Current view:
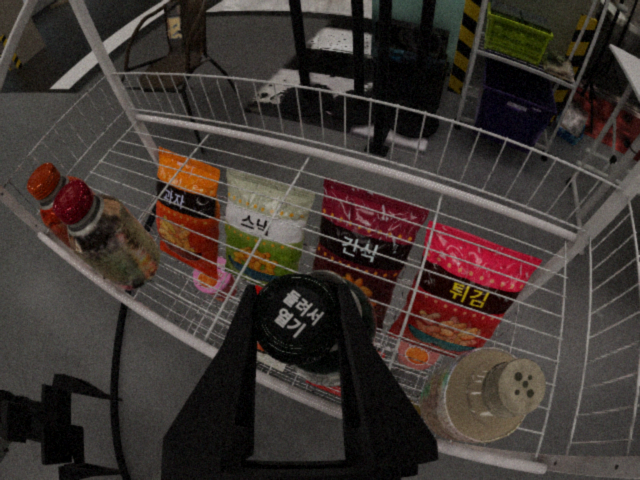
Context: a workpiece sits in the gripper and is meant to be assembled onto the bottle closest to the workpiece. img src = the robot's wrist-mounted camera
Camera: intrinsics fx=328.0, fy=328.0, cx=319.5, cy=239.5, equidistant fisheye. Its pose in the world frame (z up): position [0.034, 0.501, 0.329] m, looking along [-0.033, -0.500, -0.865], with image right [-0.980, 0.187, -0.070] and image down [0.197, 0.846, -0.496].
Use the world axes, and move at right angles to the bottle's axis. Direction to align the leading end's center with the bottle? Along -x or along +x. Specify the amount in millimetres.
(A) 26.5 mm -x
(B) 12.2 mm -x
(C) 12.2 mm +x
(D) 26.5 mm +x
B

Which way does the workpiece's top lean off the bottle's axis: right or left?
right

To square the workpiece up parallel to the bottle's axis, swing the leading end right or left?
right

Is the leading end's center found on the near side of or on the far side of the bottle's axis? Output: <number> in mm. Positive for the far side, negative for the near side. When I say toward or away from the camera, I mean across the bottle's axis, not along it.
-12.6

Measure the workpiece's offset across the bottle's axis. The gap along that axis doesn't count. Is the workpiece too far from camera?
No

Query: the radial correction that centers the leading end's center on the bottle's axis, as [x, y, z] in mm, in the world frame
[-12.2, -14.4, 0.0]

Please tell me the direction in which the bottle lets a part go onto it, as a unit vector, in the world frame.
[0.00, 0.00, -1.00]

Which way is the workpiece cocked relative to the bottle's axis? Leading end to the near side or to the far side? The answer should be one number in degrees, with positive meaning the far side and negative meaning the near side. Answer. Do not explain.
2.6

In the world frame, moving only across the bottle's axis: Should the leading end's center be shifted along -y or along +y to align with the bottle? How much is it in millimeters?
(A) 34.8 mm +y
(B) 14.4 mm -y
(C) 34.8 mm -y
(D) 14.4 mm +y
B

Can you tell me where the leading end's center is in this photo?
(296, 323)

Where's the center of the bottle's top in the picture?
(319, 298)

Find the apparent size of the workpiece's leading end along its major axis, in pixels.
85 px

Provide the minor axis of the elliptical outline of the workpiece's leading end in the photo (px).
81 px

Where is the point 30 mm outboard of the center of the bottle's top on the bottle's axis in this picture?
(314, 273)

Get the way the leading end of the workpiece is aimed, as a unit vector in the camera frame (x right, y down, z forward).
[-0.06, 0.49, 0.87]

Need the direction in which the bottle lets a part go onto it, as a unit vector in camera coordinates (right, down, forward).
[0.07, 0.50, 0.87]

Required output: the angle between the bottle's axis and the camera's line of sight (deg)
20.1°

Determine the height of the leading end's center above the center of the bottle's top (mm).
12.2 mm

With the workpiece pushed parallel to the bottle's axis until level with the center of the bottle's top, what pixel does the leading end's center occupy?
(300, 330)

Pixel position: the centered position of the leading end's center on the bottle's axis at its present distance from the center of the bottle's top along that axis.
(317, 289)
